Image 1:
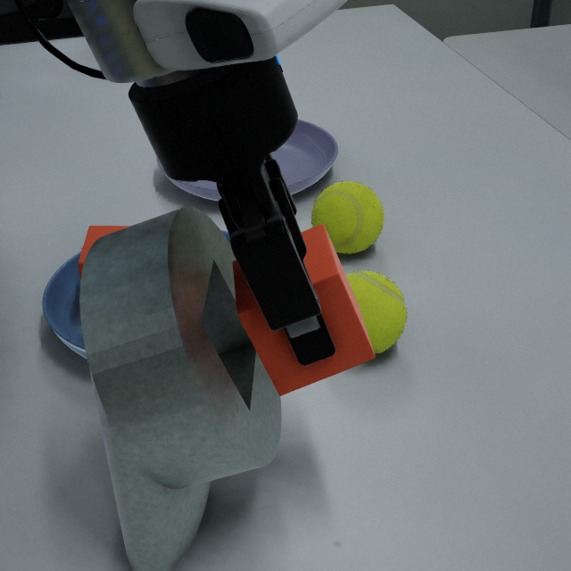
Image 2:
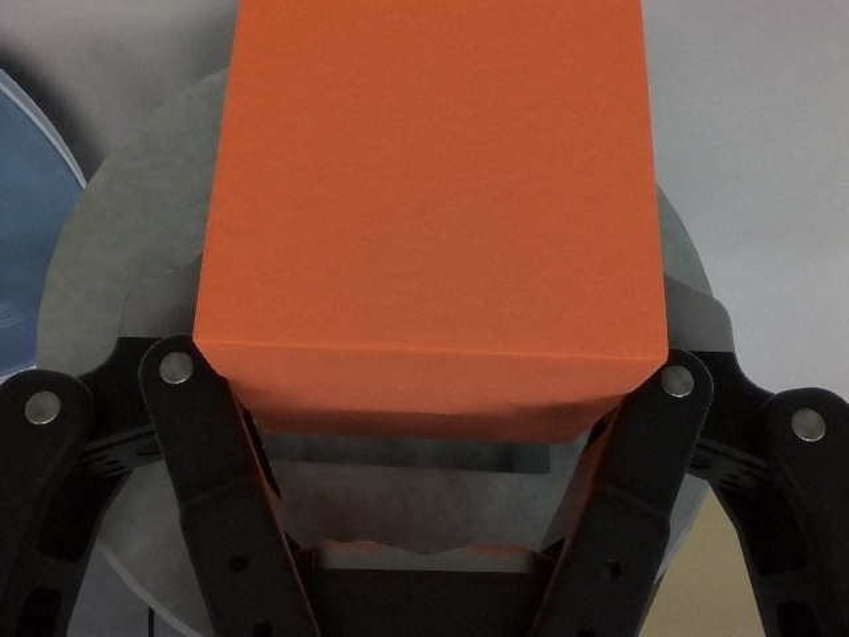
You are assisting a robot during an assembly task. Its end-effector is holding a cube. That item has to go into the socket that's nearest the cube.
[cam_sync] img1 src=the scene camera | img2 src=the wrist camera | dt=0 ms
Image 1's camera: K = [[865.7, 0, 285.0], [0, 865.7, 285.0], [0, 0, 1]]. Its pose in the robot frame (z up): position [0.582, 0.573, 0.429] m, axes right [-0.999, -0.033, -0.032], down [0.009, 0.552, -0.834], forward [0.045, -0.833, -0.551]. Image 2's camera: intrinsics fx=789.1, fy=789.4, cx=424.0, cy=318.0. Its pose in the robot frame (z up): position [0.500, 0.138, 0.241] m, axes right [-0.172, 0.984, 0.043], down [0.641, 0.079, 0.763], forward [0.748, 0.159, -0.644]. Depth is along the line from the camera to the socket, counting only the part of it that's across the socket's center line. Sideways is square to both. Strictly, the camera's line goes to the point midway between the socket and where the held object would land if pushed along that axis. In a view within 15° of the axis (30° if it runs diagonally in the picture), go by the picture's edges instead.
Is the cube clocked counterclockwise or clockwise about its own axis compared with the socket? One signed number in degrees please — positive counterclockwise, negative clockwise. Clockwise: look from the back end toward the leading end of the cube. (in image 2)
-1

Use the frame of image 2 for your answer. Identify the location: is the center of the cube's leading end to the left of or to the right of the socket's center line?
right

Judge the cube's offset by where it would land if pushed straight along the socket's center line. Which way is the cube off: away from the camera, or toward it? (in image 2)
away

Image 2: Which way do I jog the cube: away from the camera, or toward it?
toward

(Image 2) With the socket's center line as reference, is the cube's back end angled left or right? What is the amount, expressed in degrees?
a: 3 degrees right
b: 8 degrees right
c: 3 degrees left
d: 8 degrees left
d
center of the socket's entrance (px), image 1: (231, 333)
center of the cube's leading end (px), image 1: (255, 327)
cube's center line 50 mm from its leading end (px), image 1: (334, 295)
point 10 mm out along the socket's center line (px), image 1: (246, 328)
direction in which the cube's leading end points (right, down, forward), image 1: [-0.92, 0.37, 0.11]
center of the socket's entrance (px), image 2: (406, 321)
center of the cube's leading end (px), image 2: (423, 297)
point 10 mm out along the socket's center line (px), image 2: (414, 306)
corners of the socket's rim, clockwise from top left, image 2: (272, 178), (542, 208), (551, 475), (243, 458)
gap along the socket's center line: 15 mm
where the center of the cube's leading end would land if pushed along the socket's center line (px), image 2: (412, 321)
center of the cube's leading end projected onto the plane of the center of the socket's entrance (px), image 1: (231, 335)
